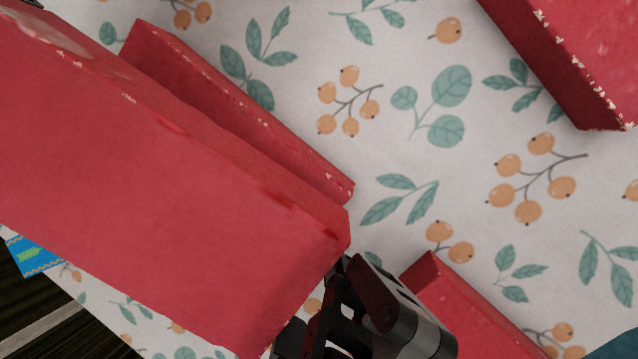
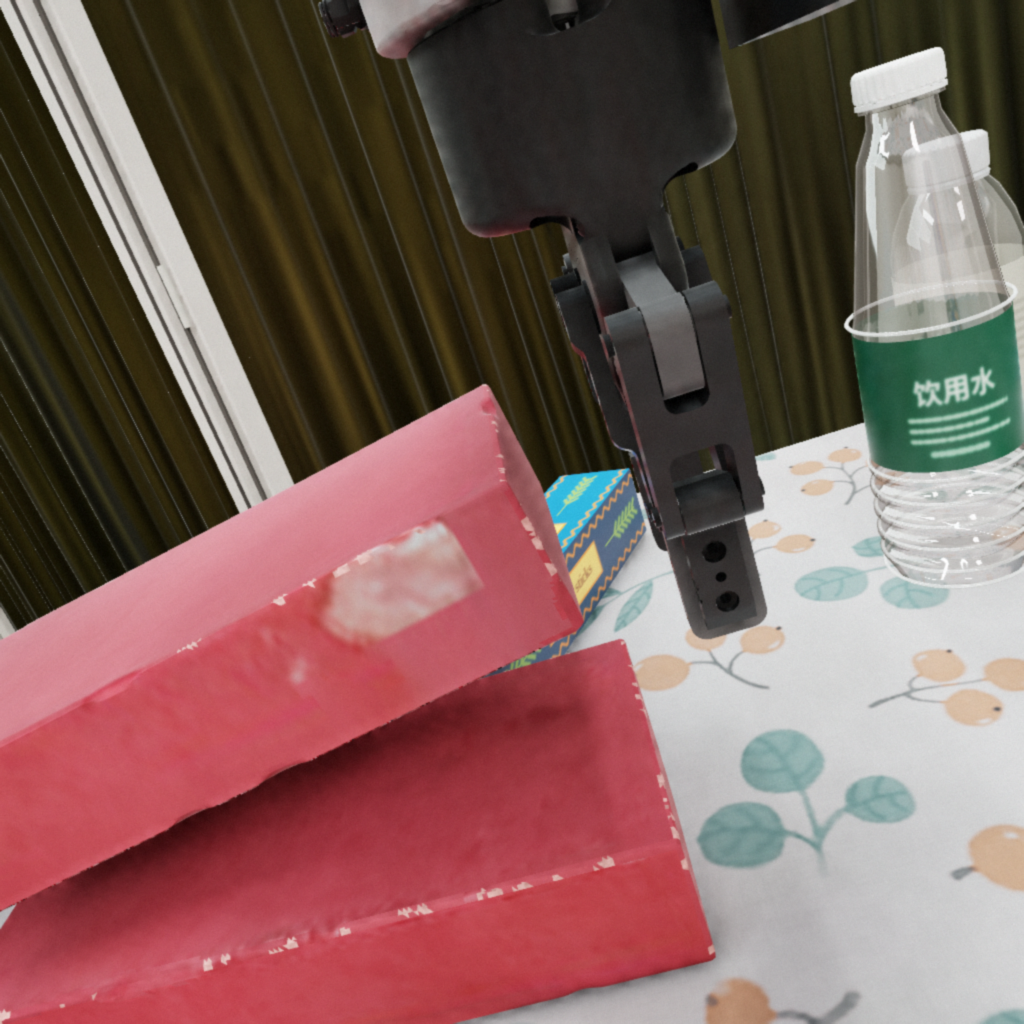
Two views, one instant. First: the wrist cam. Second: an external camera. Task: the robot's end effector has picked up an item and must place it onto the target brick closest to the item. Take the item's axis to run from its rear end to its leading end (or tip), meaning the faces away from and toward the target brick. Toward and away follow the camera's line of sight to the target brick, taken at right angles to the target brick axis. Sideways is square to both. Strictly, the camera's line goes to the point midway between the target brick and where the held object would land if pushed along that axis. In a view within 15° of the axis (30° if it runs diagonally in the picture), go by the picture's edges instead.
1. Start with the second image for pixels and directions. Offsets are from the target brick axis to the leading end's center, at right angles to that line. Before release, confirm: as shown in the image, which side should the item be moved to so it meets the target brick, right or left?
Right

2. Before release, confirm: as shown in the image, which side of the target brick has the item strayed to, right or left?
Left

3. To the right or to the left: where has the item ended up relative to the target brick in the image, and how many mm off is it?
To the left, 2.2 mm

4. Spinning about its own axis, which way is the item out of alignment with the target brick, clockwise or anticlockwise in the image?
It's out anticlockwise.

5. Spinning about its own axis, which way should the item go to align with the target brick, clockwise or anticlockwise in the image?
It should go clockwise.

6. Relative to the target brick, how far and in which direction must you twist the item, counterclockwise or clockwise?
Twist it 3° clockwise.

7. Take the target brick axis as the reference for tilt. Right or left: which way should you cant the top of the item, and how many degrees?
Right, 9 degrees

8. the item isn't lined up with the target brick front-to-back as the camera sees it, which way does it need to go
forward, toward the camera

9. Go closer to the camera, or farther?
Closer.
